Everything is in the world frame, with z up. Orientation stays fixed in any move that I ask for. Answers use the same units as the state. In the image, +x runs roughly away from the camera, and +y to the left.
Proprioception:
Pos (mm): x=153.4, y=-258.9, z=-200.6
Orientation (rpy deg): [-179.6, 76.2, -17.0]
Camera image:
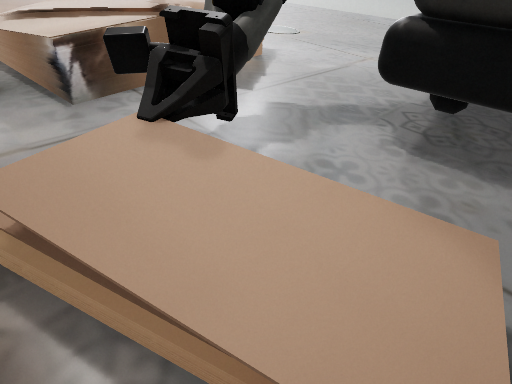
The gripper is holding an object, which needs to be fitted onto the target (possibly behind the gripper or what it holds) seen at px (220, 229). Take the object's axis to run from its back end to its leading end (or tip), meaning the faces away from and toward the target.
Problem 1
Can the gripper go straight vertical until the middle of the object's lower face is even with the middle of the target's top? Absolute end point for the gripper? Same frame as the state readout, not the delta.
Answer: x=153.4, y=-258.9, z=-224.0
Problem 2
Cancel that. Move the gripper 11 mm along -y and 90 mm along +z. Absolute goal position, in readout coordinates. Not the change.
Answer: x=153.4, y=-269.9, z=-110.6
